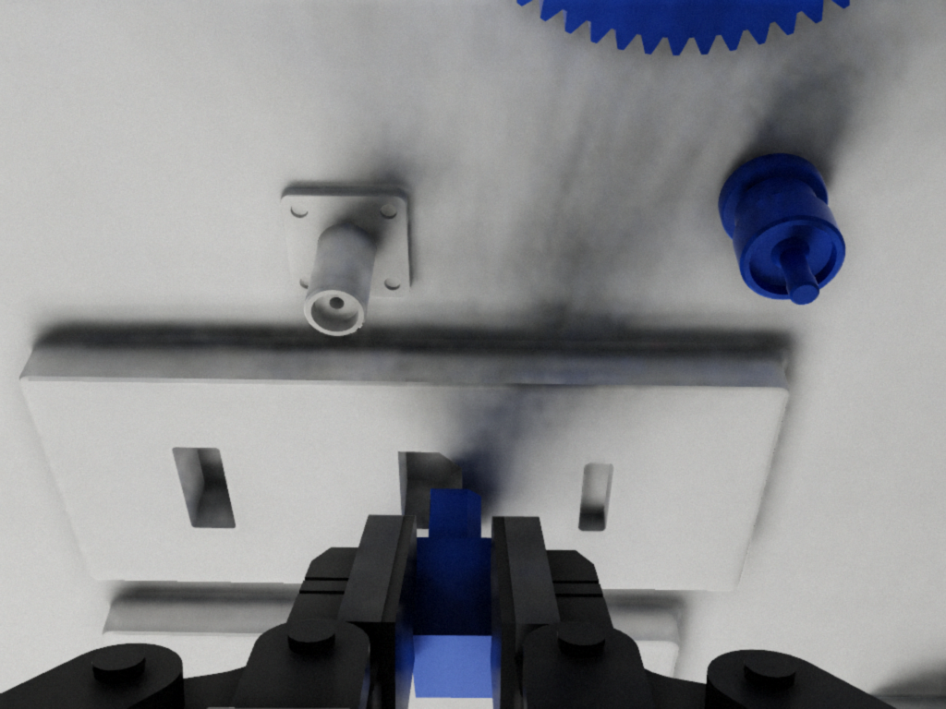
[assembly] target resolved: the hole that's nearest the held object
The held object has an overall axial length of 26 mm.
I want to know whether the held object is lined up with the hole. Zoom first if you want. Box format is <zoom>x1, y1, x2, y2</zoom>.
<zoom>300, 399, 610, 709</zoom>
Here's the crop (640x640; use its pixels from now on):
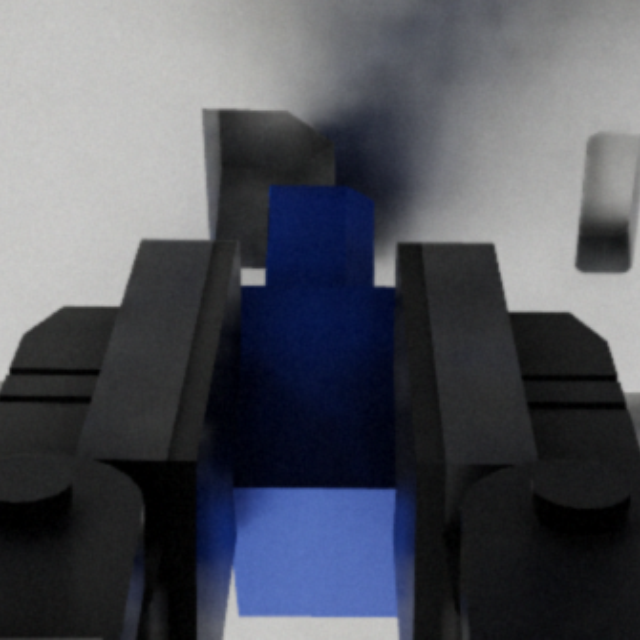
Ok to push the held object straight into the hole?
No. Swing the held object's tail end 8 deg closer to the camera, pivoting on its leading end. Shift the held object 4 mm left and 3 mm closer to the camera. Then slide it straight in.
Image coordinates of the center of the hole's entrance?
[270, 193]
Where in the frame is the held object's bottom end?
[323, 244]
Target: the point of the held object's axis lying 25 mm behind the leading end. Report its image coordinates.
[316, 539]
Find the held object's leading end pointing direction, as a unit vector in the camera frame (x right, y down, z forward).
[0.01, -0.75, 0.66]
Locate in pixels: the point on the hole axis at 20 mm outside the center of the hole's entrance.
[257, 398]
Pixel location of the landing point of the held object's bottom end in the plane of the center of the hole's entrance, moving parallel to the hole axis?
[324, 217]
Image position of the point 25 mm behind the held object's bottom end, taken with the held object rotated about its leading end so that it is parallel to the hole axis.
[312, 514]
